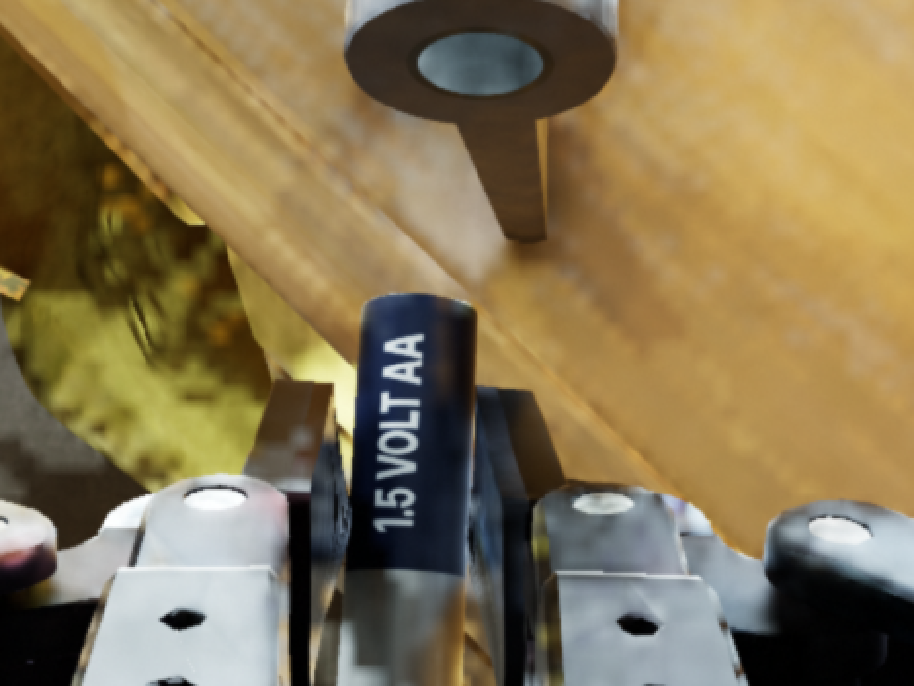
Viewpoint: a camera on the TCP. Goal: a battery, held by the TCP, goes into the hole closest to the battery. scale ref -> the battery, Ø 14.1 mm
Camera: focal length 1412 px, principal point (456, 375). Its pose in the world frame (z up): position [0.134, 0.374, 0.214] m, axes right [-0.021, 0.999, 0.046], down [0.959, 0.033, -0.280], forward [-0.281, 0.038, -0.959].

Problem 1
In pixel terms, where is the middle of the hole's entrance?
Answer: (480, 65)
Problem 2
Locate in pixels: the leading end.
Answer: (420, 307)
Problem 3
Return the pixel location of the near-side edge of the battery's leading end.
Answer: (419, 290)
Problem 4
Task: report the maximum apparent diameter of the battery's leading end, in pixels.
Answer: 117 px
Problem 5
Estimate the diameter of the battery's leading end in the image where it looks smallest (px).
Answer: 33 px
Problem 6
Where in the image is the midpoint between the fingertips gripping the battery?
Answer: (409, 467)
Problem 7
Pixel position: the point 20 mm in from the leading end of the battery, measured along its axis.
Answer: (411, 471)
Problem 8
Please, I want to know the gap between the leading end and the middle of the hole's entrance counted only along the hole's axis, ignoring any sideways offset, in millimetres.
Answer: 30 mm
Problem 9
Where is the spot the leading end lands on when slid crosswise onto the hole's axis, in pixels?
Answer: (476, 293)
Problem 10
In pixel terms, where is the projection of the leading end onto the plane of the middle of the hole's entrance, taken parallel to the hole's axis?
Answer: (426, 85)
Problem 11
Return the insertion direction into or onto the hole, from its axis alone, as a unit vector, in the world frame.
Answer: [-1.00, 0.00, 0.00]
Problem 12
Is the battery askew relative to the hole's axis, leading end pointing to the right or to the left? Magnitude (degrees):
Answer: Right, 1°
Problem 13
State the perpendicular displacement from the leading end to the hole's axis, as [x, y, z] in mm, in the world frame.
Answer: [0.0, 6.5, 5.8]
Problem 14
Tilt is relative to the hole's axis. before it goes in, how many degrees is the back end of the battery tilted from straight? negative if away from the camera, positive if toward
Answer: -3°
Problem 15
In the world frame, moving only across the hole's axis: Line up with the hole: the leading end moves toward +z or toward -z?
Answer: +z
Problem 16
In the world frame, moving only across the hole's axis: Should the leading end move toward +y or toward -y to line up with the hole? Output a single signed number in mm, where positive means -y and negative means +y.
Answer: -6
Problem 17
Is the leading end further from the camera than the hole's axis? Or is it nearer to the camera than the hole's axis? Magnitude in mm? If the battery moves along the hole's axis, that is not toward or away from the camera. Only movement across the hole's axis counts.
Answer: Further, 6 mm
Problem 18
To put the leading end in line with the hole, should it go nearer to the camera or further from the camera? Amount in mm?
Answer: Nearer, 6 mm
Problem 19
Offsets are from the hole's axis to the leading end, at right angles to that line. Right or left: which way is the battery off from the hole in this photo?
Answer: It's off to the left.
